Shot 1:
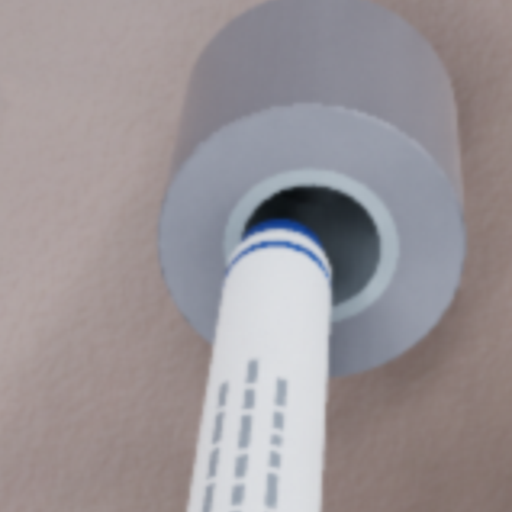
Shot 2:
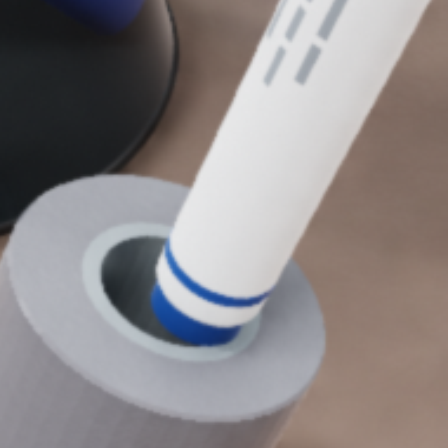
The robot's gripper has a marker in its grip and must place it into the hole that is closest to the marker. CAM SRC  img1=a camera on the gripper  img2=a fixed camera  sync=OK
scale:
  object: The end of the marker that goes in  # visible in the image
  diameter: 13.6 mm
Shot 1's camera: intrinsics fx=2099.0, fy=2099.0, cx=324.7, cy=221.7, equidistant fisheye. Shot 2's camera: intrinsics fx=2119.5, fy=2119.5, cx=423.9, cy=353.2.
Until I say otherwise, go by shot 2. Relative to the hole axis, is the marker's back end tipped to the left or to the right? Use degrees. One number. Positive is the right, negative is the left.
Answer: -0.1

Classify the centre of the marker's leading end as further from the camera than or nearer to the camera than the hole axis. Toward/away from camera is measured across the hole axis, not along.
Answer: nearer

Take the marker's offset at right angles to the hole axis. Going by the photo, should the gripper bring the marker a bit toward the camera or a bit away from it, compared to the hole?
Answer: A bit away from the camera, 2.0 mm.

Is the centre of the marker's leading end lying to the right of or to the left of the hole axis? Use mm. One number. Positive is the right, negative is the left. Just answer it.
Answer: 3.6

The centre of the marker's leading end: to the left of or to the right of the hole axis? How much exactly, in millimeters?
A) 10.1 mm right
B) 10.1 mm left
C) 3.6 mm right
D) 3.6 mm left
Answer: C
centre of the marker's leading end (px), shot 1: [280, 257]
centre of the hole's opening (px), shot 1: [311, 248]
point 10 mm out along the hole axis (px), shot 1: [308, 285]
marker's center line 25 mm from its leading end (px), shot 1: [270, 354]
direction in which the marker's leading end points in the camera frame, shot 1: [0.03, -0.45, 0.89]
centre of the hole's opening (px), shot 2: [172, 290]
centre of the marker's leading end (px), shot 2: [195, 312]
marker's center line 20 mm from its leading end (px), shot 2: [255, 195]
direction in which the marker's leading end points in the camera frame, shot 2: [-0.41, 0.65, 0.64]
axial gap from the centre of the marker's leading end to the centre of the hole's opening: 0.2 mm
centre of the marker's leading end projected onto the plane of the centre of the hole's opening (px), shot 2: [194, 313]
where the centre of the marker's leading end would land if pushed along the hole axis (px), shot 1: [280, 256]

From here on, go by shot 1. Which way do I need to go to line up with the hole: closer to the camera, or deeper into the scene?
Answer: Closer to the camera.

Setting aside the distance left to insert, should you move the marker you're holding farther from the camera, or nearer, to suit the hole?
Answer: Nearer
